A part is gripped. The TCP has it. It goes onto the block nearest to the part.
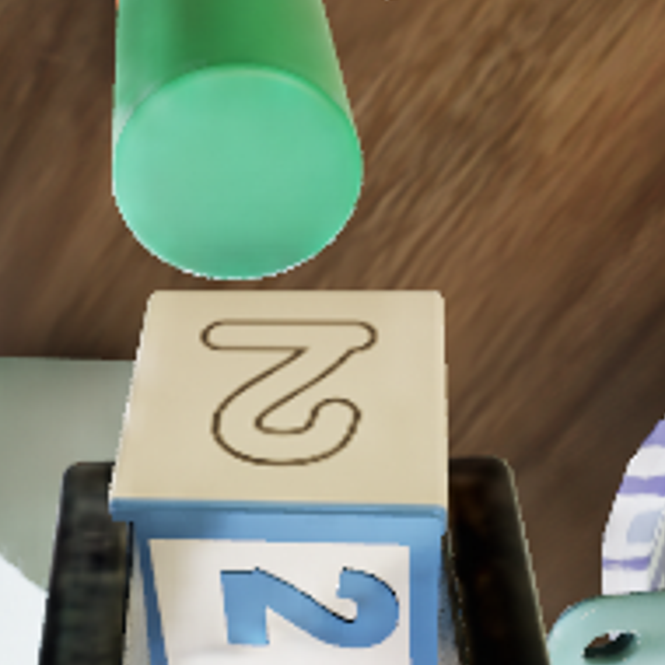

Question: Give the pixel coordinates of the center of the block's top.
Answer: [237, 180]
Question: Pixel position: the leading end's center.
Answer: [301, 394]
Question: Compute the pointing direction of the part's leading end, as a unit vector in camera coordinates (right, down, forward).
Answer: [0.12, -0.61, 0.78]
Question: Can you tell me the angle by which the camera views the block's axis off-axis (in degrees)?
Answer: 29
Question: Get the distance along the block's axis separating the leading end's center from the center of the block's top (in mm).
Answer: 19.6
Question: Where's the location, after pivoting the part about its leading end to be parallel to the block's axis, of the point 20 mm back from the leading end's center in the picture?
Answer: [318, 515]
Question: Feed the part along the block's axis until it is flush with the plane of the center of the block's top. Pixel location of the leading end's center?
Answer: [287, 296]
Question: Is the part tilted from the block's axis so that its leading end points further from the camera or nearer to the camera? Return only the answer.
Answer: Nearer
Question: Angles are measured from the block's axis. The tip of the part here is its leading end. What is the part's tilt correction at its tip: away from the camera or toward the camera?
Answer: The tip needs 6° away from the camera.
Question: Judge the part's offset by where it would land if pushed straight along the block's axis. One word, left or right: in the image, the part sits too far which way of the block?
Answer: right
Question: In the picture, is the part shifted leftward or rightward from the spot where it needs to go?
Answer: It's shifted rightward.
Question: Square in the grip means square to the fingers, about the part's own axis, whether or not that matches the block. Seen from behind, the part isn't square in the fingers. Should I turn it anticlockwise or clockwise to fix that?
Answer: clockwise
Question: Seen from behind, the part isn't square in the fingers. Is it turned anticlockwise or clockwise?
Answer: anticlockwise
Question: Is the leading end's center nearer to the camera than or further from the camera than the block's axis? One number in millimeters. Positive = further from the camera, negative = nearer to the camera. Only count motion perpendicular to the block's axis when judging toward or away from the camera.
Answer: 16.8
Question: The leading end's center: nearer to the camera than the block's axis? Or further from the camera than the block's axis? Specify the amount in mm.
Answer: 16.8 mm further
